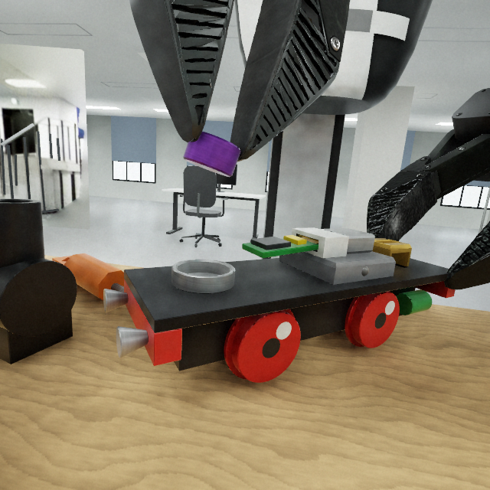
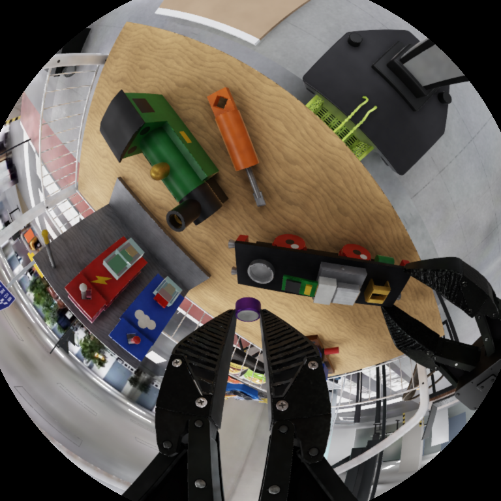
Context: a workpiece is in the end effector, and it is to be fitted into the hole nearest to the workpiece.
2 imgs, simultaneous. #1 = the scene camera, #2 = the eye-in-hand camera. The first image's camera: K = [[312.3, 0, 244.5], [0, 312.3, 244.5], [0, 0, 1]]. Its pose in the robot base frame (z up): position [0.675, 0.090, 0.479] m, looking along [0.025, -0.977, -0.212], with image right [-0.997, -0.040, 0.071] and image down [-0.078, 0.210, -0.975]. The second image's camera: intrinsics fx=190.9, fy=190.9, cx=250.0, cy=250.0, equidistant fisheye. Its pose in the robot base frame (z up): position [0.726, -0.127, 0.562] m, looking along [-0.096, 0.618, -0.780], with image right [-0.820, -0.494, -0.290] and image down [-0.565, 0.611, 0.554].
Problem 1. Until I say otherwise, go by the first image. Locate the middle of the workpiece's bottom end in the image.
(207, 168)
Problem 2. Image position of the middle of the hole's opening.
(204, 267)
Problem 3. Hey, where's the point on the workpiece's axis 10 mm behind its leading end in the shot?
(216, 140)
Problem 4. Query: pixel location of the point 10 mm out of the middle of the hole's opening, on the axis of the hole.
(205, 240)
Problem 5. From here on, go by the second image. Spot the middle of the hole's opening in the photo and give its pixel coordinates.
(260, 274)
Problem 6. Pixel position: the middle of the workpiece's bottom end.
(248, 304)
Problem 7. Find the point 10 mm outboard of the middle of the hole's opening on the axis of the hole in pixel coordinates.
(257, 281)
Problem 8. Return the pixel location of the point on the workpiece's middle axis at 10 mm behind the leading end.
(247, 315)
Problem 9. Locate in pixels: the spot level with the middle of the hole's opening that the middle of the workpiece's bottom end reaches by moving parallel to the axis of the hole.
(260, 272)
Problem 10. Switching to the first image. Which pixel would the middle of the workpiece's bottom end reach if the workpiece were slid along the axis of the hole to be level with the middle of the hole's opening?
(203, 265)
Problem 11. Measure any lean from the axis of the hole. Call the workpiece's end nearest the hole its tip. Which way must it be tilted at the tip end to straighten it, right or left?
right
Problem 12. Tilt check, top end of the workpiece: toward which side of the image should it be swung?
Left
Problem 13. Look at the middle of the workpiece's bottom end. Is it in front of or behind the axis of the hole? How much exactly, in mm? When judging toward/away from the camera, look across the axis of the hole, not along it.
Behind, 2 mm
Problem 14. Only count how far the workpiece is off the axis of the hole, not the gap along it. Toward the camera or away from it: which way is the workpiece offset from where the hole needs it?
Away
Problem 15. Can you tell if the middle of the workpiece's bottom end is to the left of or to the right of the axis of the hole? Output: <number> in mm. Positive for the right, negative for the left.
0
